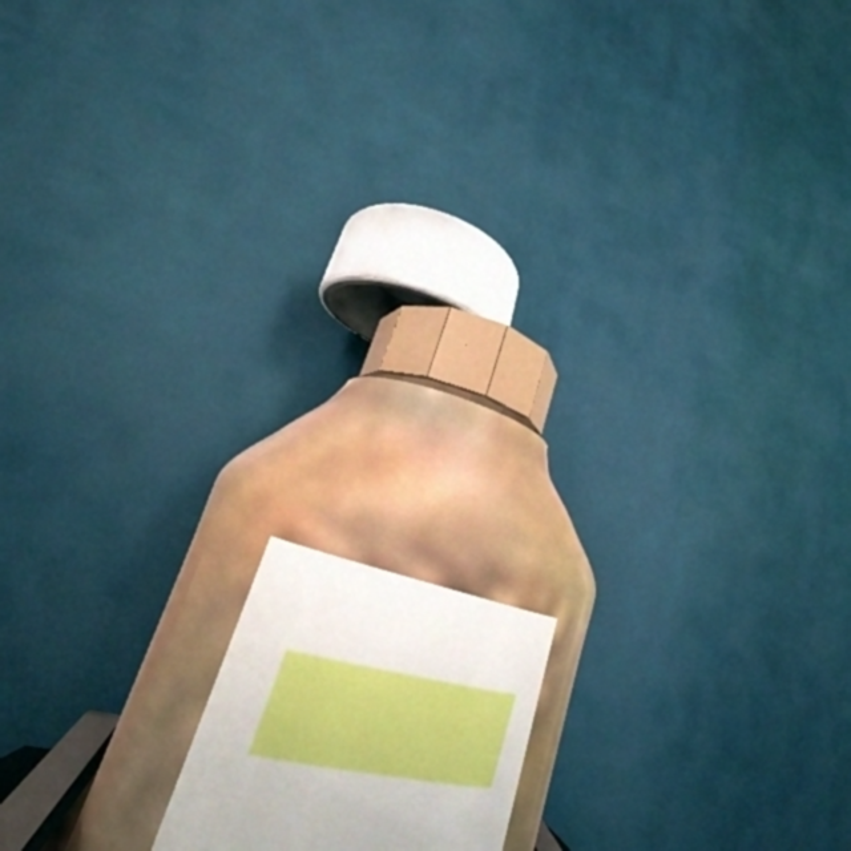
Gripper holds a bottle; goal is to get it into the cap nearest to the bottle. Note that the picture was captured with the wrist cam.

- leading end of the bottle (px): [465, 356]
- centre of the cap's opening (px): [411, 330]
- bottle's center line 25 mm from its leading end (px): [426, 476]
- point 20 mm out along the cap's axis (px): [384, 416]
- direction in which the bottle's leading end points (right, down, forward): [0.31, -0.93, 0.19]
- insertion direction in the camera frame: [0.28, -0.95, 0.13]
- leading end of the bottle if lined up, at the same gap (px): [404, 350]
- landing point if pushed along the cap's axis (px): [471, 333]
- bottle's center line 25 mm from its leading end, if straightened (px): [429, 478]
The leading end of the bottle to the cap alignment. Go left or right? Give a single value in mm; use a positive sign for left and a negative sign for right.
+12.4
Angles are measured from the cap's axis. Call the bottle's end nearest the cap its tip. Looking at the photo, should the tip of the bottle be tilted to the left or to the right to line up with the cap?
To the left.
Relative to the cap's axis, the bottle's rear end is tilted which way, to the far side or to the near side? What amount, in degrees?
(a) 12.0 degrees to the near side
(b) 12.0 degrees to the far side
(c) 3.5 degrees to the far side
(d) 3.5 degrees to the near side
d
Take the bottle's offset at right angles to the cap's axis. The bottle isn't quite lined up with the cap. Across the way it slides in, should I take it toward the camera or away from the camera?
away
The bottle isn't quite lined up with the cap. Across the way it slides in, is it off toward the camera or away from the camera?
toward
